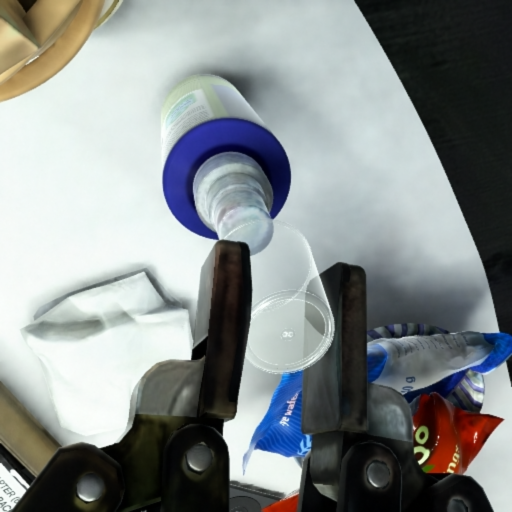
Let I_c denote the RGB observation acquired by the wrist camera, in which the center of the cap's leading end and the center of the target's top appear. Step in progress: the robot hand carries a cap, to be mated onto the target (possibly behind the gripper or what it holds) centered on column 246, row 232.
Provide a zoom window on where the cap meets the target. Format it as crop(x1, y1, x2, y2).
crop(160, 130, 370, 340)
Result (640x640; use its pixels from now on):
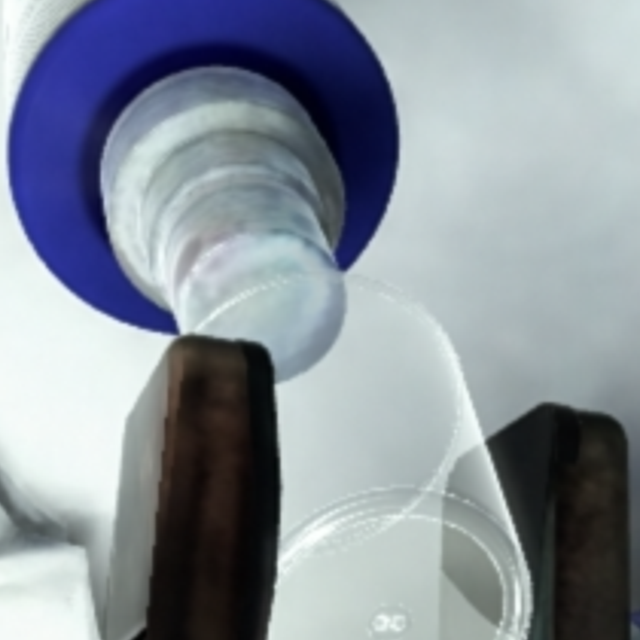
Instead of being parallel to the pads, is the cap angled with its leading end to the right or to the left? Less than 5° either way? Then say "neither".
neither
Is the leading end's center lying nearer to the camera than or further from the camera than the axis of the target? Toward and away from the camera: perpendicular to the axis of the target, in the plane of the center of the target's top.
Nearer
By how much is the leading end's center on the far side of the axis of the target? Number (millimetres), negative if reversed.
-2.3
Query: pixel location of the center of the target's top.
[263, 312]
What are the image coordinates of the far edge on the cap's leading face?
[357, 541]
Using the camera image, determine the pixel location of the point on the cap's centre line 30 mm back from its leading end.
[381, 602]
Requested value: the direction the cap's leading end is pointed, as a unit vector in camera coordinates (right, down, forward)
[-0.16, -0.42, 0.89]
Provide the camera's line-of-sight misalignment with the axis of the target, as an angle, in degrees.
23.7°
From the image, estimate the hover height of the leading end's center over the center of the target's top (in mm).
29.7 mm
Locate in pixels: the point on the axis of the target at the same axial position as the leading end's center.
[312, 440]
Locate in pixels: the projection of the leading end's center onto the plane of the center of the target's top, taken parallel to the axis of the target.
[261, 291]
